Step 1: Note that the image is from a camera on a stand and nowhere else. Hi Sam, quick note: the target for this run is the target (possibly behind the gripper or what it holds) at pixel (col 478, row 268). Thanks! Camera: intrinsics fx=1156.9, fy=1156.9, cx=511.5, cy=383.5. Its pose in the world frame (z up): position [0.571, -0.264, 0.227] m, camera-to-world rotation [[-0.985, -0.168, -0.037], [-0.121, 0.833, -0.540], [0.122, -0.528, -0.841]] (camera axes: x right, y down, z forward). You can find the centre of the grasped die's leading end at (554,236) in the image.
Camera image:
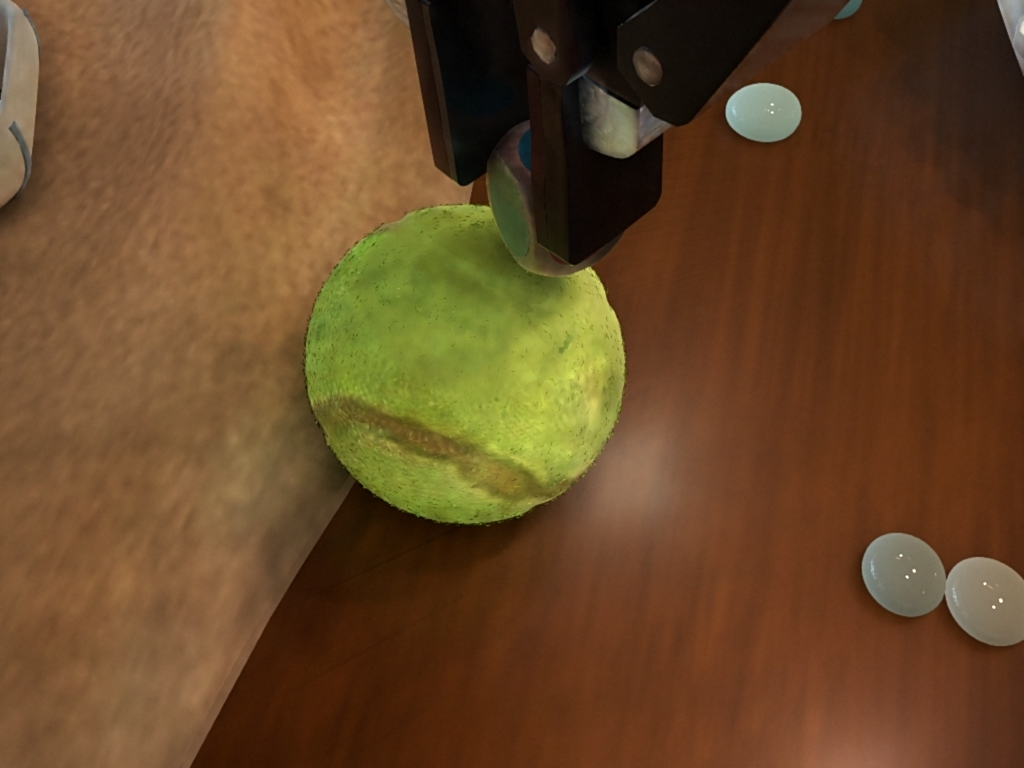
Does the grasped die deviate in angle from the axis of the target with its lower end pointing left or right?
Right
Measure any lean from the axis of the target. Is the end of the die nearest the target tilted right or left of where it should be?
right
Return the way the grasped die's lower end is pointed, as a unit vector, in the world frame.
[-0.18, 0.09, -0.98]
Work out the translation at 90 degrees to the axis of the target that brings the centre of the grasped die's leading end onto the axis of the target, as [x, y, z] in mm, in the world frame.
[12.4, 5.6, 0.0]
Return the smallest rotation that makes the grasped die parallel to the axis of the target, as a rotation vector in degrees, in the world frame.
[-5, -10, 0]
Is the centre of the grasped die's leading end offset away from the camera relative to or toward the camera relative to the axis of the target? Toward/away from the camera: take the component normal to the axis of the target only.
Away
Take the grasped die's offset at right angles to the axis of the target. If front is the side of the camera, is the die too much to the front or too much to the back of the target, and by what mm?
Too much to the back, 6.0 mm.
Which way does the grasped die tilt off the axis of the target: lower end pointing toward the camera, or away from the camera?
Toward
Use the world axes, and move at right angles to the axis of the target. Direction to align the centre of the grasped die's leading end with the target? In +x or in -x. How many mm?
+x, 12.4 mm
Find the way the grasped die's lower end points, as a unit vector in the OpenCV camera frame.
[0.05, 0.62, 0.78]
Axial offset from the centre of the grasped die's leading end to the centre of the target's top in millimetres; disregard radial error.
5.6 mm
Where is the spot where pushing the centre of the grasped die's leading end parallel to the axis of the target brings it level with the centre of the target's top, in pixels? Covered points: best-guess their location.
(549,256)
